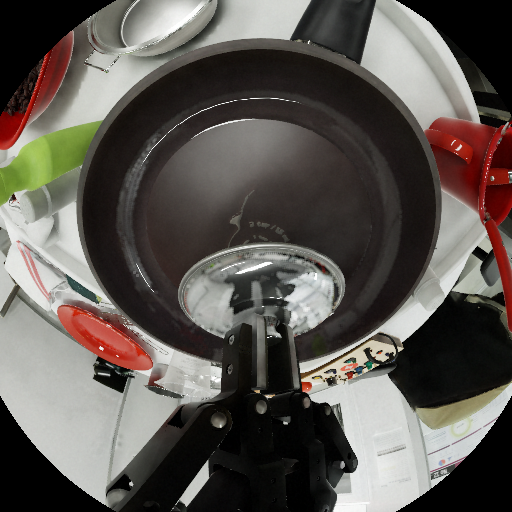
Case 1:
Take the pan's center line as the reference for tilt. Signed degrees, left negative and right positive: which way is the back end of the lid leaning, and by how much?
+2°

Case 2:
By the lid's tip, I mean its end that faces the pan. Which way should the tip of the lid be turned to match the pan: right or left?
Right

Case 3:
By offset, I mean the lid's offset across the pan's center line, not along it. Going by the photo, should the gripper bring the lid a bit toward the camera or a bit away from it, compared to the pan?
A bit away from the camera, 15.6 mm.

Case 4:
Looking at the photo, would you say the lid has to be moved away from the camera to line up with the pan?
Yes

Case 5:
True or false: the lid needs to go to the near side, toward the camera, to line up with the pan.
False

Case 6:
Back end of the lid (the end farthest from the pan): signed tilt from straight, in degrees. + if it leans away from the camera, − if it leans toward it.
7°
